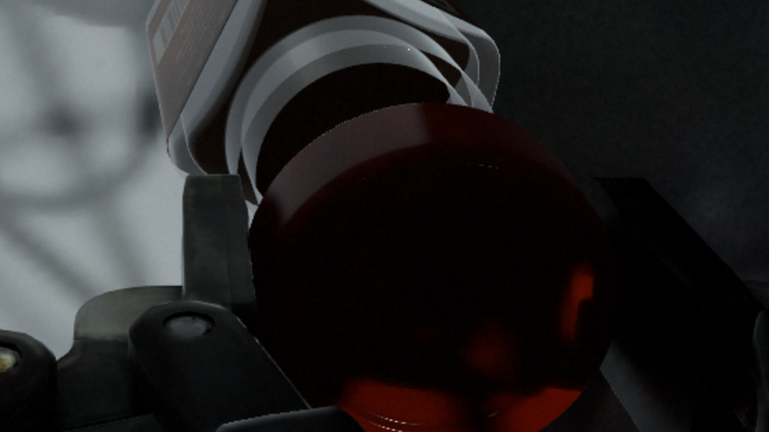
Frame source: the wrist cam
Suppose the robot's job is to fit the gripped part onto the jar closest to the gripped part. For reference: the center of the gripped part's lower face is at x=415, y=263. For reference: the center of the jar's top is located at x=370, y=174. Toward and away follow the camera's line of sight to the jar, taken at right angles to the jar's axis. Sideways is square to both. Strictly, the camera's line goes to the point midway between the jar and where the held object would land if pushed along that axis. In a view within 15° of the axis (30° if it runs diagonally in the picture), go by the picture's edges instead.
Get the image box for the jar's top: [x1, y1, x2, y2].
[237, 45, 503, 294]
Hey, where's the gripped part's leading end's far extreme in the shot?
x=485, y=391
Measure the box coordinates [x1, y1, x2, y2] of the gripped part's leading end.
[243, 102, 588, 408]
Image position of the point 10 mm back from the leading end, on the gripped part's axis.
x=431, y=302
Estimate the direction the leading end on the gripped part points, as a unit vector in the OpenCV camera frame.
[-0.01, -0.37, 0.93]
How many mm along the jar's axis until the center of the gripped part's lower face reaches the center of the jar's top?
20.2 mm
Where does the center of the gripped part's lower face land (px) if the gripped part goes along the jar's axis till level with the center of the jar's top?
x=380, y=199
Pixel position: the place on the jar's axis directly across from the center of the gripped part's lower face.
x=404, y=235
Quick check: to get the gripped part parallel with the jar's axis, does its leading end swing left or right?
Left
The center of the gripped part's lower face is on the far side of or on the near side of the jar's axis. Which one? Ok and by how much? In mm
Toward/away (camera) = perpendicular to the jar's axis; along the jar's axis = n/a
Far side, 4.3 mm
